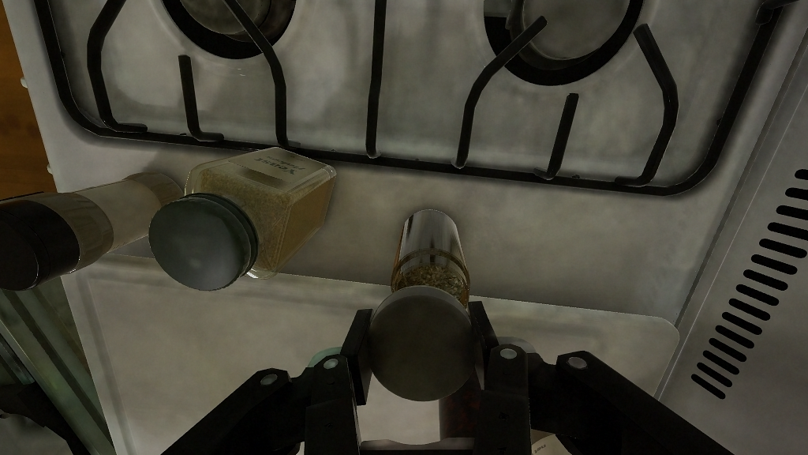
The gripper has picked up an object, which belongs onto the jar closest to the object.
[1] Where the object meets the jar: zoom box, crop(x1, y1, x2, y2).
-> crop(340, 220, 530, 410)
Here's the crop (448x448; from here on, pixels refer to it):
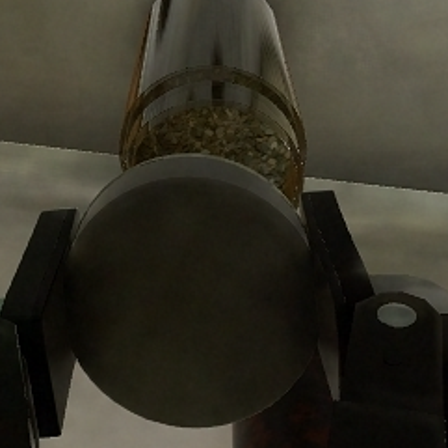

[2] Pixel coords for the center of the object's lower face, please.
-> [191, 271]

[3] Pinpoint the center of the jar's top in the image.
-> [212, 182]

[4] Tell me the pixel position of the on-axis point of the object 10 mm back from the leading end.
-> [190, 297]

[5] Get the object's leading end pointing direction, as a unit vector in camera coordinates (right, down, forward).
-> [0.07, -0.11, 0.99]

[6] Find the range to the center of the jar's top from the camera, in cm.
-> 16.7 cm

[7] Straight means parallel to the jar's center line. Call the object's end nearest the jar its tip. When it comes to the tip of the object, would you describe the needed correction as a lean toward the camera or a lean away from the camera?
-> Toward

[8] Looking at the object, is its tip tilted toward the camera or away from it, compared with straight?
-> away

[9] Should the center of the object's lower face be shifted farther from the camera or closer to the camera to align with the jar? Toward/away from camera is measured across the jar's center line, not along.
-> Closer

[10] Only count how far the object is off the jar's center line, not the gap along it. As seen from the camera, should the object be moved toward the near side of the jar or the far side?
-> near

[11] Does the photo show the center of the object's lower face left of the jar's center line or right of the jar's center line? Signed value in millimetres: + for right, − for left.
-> -4

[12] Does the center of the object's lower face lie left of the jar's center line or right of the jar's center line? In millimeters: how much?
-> 4 mm left
